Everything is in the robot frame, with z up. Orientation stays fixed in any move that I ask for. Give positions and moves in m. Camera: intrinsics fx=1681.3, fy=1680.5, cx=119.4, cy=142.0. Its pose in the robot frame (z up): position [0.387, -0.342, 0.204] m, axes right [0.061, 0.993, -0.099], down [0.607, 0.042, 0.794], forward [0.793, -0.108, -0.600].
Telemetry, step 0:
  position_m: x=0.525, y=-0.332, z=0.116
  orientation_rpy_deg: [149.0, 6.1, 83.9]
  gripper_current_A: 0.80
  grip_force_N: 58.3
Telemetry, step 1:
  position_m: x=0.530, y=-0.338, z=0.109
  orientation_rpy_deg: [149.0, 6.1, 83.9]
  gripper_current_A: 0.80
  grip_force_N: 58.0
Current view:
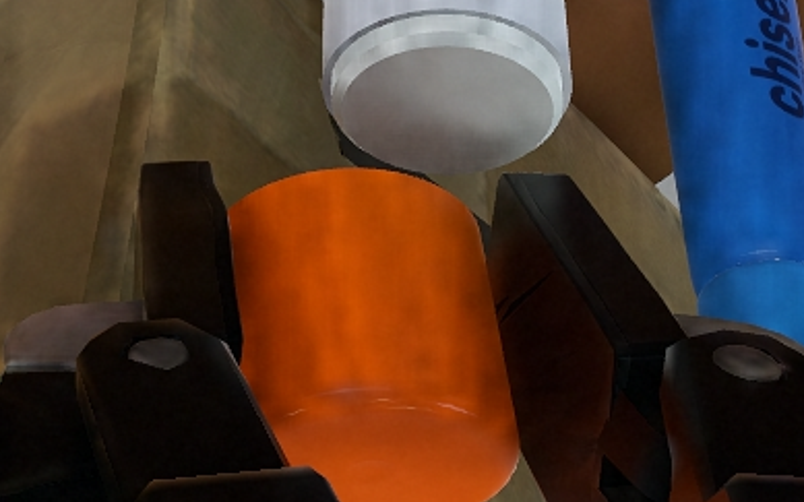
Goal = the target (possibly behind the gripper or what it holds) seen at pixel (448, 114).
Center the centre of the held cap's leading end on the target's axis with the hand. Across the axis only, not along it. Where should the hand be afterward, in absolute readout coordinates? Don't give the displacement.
x=0.521, y=-0.328, z=0.109

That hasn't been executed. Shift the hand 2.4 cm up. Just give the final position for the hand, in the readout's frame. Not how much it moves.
x=0.530, y=-0.338, z=0.133

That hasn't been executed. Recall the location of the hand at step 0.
x=0.525, y=-0.332, z=0.116

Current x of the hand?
0.530
